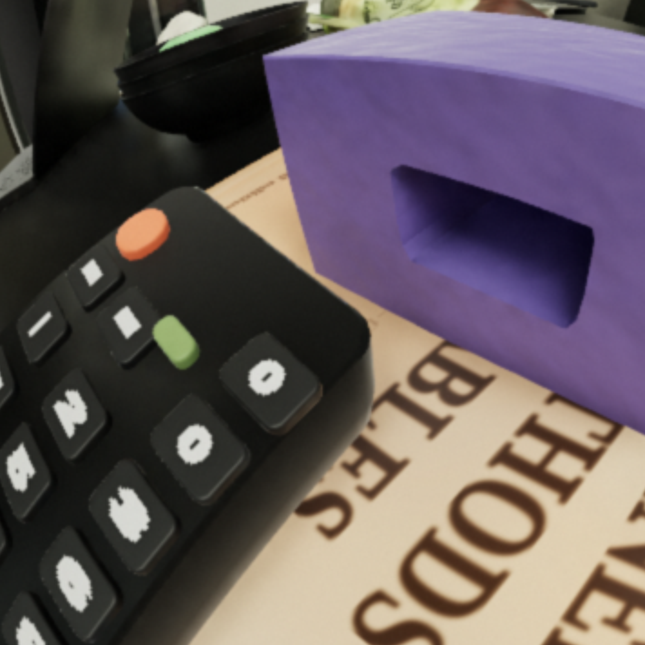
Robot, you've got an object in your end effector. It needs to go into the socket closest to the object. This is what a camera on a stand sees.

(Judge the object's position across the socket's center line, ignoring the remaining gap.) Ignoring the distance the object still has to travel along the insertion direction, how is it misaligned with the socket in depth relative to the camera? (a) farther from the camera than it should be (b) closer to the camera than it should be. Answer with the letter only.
b

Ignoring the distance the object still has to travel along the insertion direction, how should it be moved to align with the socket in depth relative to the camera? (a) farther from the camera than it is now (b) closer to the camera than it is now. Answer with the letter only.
a

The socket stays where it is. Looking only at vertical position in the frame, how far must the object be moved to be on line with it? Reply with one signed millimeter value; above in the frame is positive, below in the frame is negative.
-13.2 mm
